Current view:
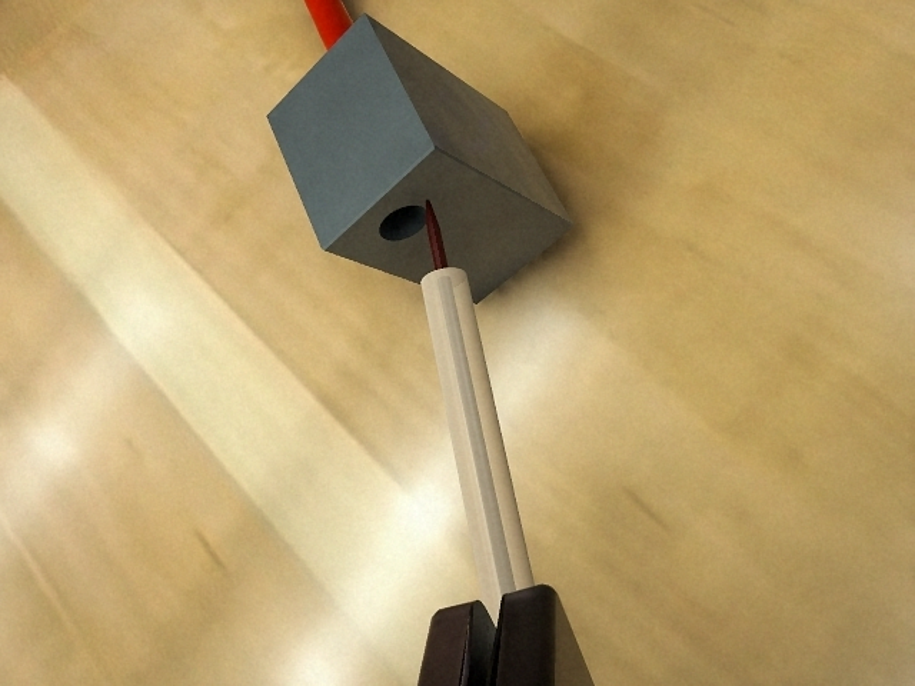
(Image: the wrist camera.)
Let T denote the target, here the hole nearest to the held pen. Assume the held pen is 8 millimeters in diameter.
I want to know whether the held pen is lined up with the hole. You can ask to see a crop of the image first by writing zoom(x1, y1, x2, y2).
zoom(340, 110, 560, 330)
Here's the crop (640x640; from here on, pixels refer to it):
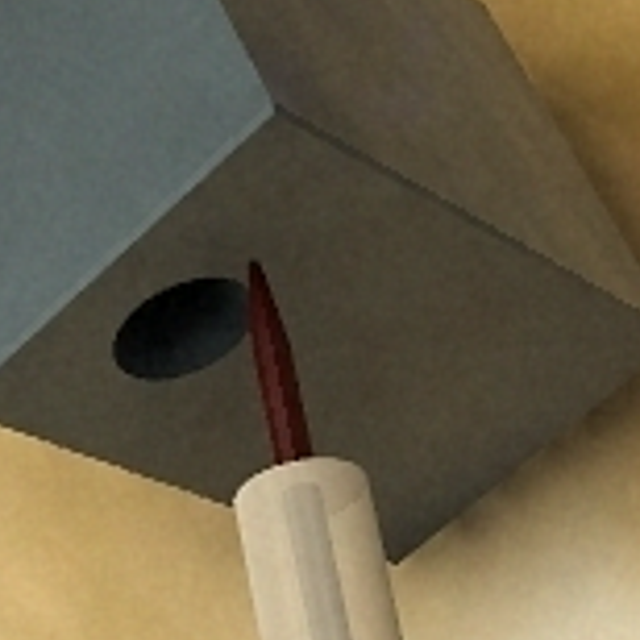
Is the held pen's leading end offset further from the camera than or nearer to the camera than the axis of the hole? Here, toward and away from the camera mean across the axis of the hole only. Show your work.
Leading end at (253, 263), hole at (184, 329)
Gap along the axis ≈ 1.3 mm
Pushed straight in, it lands at (245, 247)
Its miss has a component of 46.7 px nearer to the camera
Scale that way ≈ 9.4 px/mm
Offset = 46.7 / 9.4 = 5.0 mm
=> nearer
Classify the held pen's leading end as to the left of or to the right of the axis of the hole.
right
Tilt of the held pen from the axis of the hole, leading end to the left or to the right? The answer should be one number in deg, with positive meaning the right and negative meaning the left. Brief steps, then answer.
Leading end at (253, 263)
20 mm back along its center line: (313, 552)
If it were straight, that would be at (381, 519)
The difference has a component of 76.2 px to the left
At about 17.27 px/mm, that's 76.2 / 17.27 = 4.4 mm
Its rear end leans asin(4.4 / 20) = 13° that way, so its leading end points to the right
=> 13
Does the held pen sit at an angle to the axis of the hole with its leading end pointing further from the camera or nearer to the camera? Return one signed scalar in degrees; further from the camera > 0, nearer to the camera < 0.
-3
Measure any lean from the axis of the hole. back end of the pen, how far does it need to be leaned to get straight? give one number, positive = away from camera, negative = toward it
-3°
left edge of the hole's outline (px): (116, 363)
